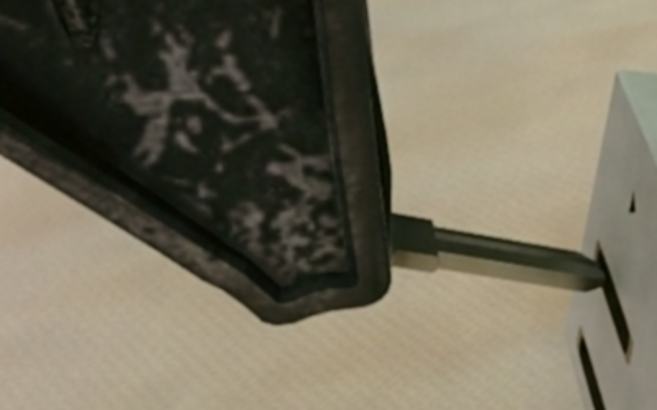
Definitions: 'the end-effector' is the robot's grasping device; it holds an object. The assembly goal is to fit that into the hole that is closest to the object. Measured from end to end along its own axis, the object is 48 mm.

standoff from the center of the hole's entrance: 1 mm
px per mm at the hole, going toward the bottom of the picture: 9.3
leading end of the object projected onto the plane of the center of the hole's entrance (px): (610, 275)

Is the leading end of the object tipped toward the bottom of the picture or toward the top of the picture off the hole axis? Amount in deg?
down, 5 degrees

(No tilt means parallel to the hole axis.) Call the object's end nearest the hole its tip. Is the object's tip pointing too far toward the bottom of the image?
Yes

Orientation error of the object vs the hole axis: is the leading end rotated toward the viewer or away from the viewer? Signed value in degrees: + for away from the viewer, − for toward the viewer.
+3
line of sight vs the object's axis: 73 degrees
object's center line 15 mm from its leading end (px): (464, 251)

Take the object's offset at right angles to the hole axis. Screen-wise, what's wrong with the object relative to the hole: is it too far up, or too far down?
It's too far up on the screen.

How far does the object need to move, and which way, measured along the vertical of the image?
3 mm toward the bottom
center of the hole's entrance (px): (612, 299)
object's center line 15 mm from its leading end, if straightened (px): (461, 265)
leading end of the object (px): (601, 274)
